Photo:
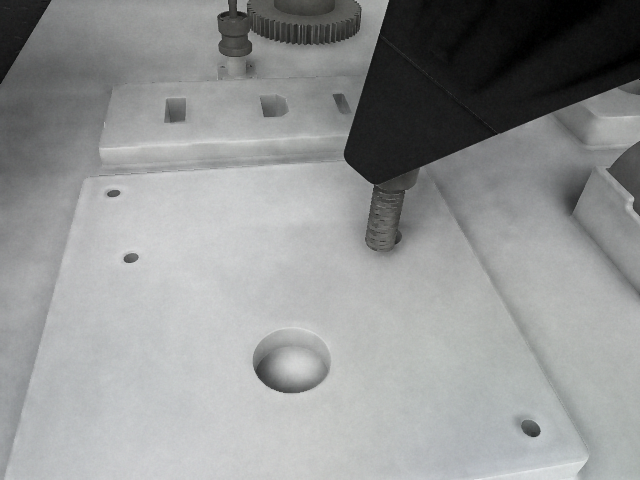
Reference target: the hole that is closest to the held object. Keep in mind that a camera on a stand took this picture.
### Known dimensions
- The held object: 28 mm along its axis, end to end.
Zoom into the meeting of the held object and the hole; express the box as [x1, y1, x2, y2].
[310, 140, 480, 310]
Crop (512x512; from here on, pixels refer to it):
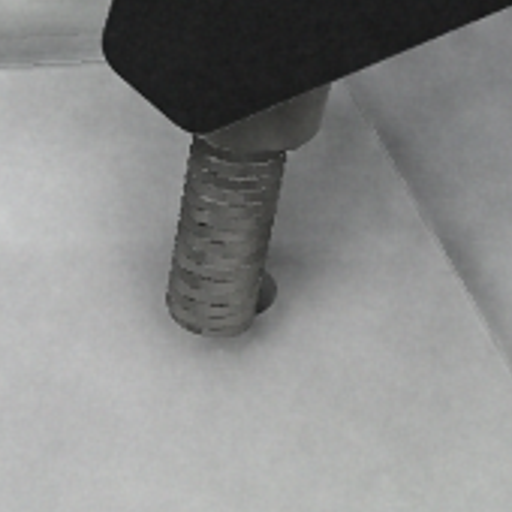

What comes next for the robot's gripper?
Tilt the held object's rear end 6.2 degrees closer to the camera, pivoting on its leading end. Move the held object 1.4 mm right and 6.7 mm farther from the camera. Then push it straight in.

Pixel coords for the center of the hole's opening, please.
(228, 284)

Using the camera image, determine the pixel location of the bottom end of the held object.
(209, 311)

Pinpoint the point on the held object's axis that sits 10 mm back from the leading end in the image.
(226, 218)

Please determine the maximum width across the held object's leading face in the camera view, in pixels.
91

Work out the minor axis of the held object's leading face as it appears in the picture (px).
52

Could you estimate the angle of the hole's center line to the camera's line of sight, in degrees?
49.7

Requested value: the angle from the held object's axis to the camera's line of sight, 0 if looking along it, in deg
54.8

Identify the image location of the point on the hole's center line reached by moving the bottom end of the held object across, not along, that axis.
(231, 266)
